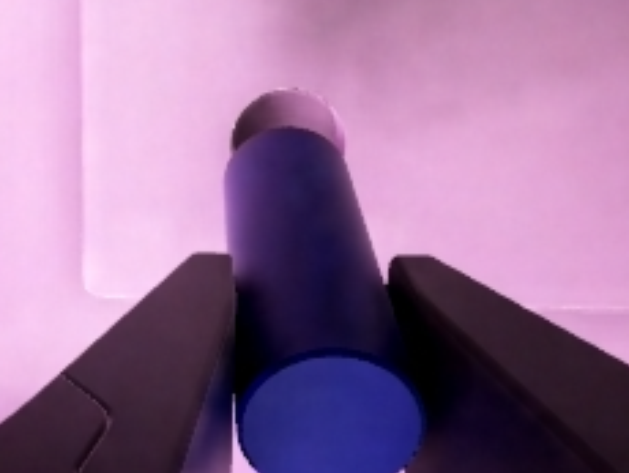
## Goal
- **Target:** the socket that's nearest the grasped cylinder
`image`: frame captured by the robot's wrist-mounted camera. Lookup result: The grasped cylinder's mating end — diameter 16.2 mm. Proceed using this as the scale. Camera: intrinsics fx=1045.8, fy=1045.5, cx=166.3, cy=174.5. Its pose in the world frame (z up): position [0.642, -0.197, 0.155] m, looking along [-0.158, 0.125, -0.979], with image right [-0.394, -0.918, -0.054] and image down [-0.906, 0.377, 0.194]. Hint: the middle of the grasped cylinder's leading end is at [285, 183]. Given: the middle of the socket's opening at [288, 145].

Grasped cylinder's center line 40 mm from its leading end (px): [314, 369]
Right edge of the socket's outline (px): [345, 145]
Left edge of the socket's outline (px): [230, 144]
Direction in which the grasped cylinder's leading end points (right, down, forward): [0.04, -0.42, 0.91]
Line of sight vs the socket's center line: 10°
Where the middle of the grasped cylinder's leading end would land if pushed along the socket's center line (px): [277, 152]
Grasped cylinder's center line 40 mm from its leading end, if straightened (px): [311, 273]

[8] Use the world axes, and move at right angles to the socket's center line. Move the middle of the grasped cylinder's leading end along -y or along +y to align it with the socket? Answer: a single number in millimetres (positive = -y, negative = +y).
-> 1.9

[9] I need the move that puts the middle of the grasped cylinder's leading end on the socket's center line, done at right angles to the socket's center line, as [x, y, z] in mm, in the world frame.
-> [0.4, -1.9, 0.0]

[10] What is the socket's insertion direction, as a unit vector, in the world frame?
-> [0.00, 0.00, -1.00]

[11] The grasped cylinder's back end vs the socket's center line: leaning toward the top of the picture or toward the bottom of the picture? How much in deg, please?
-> Down, 14°

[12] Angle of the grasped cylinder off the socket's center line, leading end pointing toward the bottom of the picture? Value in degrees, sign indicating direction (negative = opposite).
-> -14

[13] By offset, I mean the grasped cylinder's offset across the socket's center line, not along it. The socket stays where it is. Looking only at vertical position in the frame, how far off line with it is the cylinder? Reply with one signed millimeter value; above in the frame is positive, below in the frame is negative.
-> -1.1 mm

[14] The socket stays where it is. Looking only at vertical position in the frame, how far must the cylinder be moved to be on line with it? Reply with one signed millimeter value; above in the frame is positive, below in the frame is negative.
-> +1.1 mm
